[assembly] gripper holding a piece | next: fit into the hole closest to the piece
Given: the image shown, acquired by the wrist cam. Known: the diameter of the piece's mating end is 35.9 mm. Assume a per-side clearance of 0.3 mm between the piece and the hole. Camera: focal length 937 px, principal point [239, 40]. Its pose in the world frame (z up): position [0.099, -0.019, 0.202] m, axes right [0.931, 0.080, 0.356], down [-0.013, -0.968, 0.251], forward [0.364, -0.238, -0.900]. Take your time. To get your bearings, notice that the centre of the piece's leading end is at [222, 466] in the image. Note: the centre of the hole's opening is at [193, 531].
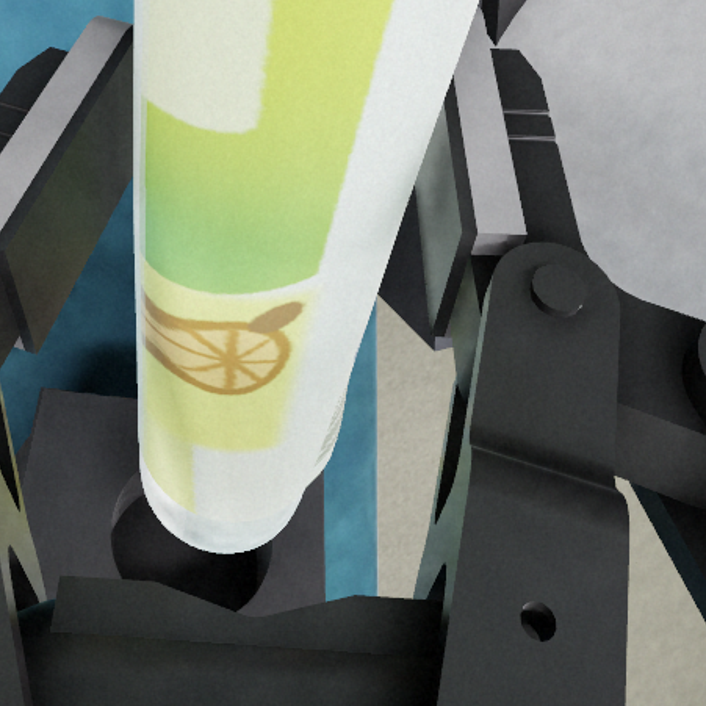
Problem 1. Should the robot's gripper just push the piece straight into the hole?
Not yet. Swing the piece's tail end 4 deg right and 4 deg away from the camera, pivoting on its leading end. Move the piece 1.5 mm left and 7.5 mm toward the camera. Then slide it straight in.

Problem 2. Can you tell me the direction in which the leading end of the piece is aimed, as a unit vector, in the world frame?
[0.18, -0.86, -0.48]

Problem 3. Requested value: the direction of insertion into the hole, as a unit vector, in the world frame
[0.09, -0.87, -0.48]

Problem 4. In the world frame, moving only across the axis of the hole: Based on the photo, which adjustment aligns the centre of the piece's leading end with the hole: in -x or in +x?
-x

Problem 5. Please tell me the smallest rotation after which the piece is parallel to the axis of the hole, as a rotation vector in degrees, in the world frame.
[-1, 2, -5]

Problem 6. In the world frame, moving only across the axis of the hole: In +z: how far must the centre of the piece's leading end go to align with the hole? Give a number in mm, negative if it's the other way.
4.4
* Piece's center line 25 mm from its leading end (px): [230, 417]
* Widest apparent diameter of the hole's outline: 175 px
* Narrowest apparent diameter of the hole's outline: 161 px
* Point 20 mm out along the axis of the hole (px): [205, 496]
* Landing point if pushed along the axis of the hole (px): [210, 501]
